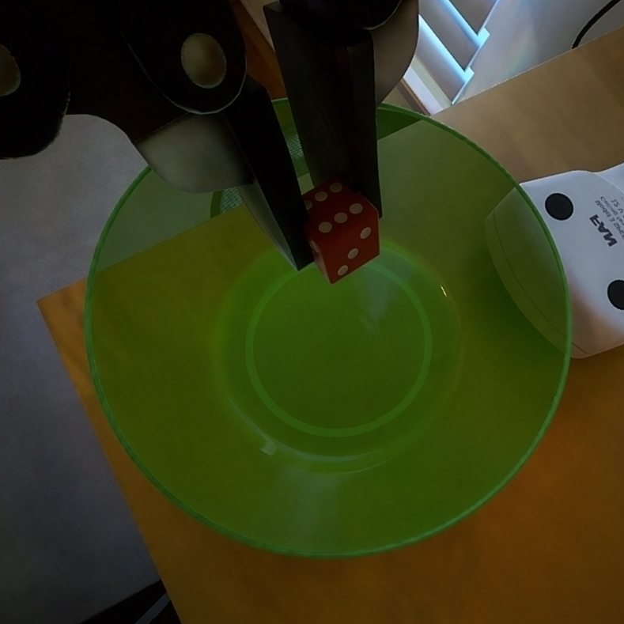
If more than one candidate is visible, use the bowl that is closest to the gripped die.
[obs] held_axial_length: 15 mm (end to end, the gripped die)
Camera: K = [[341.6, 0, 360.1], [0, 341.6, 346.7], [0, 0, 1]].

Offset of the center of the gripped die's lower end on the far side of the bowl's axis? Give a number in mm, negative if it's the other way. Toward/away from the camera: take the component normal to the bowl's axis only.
9.5
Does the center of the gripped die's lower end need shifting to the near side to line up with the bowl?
yes
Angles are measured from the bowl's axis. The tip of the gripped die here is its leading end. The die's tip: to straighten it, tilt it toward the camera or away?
Away, by 11.1°.
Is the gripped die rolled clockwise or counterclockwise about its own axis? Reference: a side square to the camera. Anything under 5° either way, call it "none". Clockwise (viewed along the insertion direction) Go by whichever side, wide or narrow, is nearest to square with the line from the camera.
counterclockwise
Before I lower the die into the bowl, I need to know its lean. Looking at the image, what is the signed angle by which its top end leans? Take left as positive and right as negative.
8.2°
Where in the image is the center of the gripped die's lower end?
(340, 251)
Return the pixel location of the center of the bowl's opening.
(337, 292)
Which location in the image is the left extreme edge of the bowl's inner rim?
(88, 289)
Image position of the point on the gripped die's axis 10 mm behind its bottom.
(334, 222)
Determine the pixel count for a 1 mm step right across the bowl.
4.0
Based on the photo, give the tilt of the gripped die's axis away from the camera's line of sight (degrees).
39.1°
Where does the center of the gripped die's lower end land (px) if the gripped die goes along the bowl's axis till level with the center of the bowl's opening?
(340, 257)
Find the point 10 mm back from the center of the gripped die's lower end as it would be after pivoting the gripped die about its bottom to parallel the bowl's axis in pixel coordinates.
(340, 229)
